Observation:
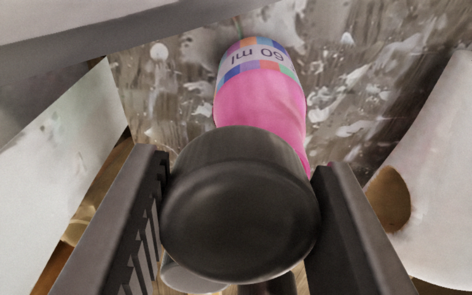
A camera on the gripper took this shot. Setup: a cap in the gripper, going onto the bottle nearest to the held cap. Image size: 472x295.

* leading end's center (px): x=237, y=185
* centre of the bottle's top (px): x=265, y=177
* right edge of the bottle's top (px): x=310, y=175
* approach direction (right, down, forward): [0.01, -0.64, 0.77]
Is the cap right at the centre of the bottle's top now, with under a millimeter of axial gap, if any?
no
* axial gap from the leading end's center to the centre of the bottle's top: 10.6 mm
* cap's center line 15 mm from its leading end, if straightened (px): x=237, y=235
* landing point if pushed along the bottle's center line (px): x=238, y=159
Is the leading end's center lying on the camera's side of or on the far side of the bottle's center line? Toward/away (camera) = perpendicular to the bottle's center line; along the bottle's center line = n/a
camera's side
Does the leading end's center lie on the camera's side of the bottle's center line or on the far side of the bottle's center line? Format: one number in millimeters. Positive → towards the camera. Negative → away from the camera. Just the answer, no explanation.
8.3
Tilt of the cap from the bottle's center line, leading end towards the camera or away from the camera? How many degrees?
away, 12°
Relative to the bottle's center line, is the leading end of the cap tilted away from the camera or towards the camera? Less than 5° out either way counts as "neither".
away
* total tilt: 12°
